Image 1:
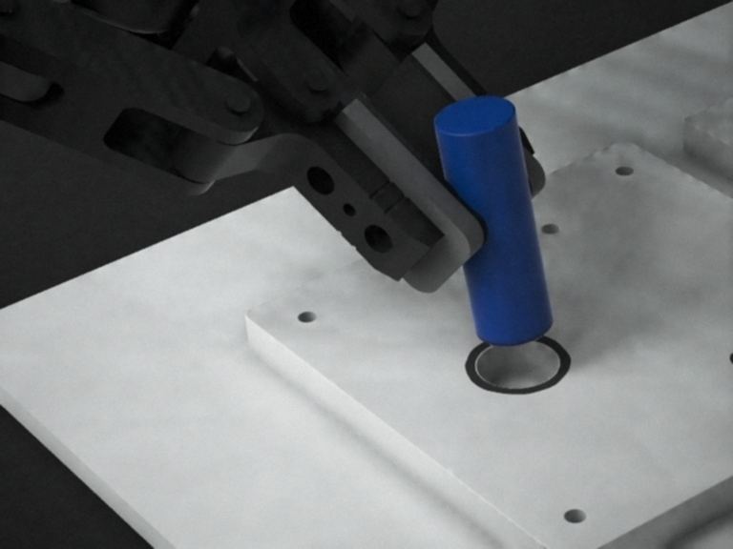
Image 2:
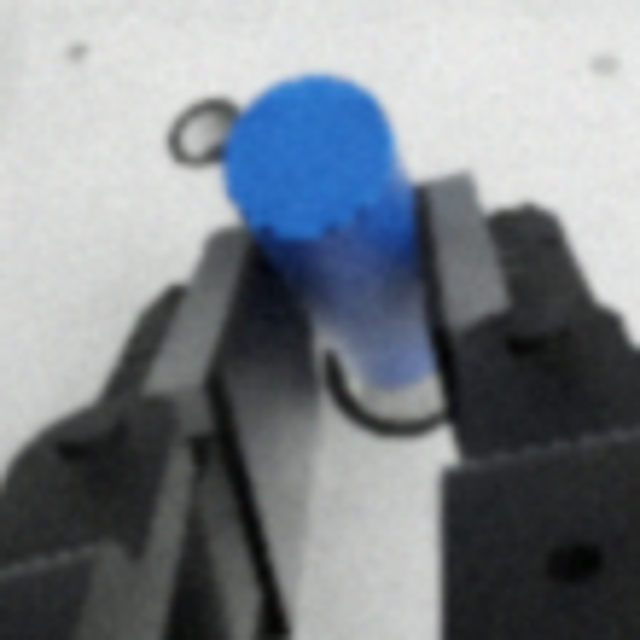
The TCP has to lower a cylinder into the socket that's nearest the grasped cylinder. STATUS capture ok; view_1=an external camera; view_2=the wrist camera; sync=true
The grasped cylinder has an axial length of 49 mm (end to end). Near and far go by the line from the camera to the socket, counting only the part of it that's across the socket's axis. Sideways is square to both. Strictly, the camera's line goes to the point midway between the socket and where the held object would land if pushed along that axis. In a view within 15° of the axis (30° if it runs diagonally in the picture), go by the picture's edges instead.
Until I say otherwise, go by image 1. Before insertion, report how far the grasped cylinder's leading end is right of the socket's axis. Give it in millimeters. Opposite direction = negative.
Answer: -0.3
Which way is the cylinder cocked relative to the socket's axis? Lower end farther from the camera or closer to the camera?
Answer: Closer
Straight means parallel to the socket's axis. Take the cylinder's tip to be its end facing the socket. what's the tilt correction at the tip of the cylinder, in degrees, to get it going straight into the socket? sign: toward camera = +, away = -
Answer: -2.3°
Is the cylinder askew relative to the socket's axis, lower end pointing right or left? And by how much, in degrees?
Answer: 7.2° right
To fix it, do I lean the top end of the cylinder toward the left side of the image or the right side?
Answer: Right side
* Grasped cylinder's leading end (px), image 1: (514, 326)
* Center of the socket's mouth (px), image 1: (517, 363)
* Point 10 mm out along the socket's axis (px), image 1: (516, 323)
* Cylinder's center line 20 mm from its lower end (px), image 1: (498, 242)
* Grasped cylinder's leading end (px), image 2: (393, 322)
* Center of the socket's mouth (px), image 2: (407, 352)
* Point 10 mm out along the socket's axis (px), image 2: (390, 318)
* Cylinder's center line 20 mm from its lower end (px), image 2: (364, 265)
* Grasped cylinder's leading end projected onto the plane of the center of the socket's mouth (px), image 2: (409, 353)
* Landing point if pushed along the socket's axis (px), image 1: (516, 363)
